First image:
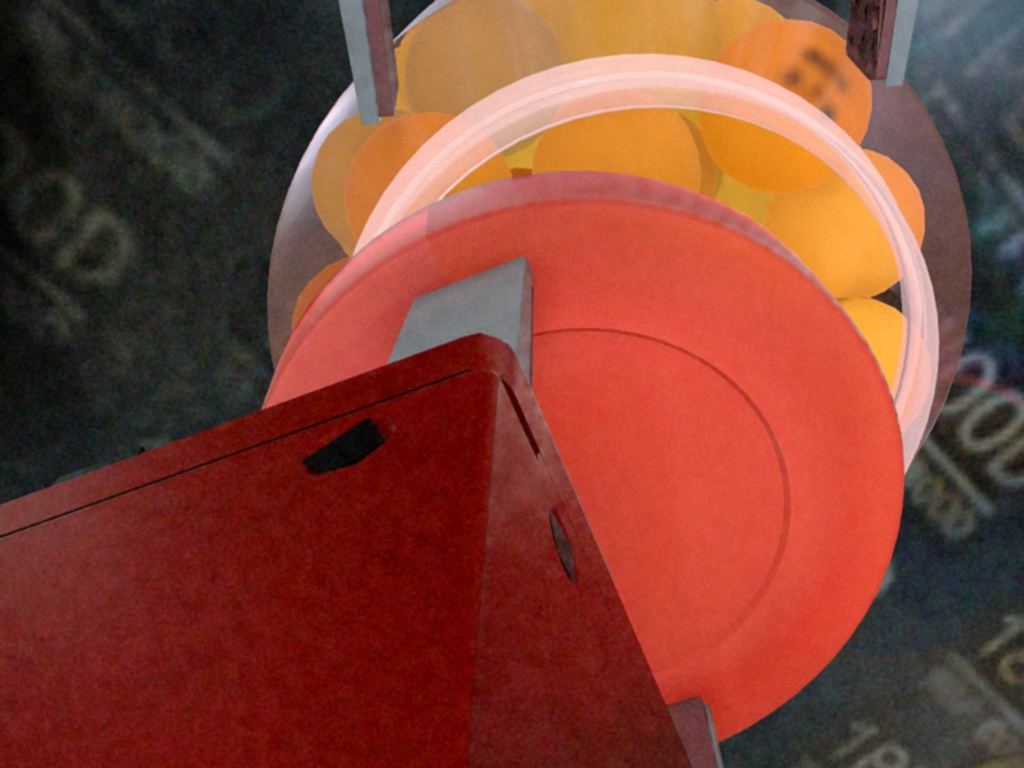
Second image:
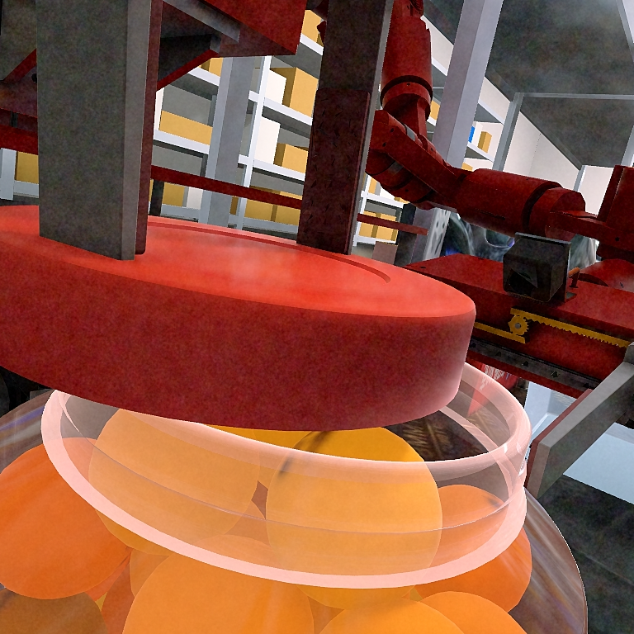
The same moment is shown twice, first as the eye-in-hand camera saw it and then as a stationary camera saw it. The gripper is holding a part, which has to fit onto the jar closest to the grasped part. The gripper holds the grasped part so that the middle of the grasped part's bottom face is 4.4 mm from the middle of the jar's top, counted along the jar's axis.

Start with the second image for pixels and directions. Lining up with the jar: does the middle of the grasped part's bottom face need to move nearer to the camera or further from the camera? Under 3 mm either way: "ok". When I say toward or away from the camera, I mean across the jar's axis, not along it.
ok
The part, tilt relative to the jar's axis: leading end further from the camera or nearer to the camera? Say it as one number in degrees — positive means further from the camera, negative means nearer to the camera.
1
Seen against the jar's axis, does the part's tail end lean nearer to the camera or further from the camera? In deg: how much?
Nearer, 1 deg
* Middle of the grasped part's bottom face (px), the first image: (568, 474)
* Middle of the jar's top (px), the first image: (643, 393)
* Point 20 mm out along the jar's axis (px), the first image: (658, 435)
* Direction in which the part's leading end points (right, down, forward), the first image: [-0.03, -0.40, 0.92]
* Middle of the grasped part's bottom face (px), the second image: (233, 322)
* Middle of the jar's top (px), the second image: (307, 352)
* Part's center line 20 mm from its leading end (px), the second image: (244, 252)
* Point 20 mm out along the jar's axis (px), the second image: (322, 284)
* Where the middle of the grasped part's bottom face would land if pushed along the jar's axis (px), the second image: (230, 337)
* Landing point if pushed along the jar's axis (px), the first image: (567, 465)
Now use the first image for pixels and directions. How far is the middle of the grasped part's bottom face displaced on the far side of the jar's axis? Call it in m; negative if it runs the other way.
0.012
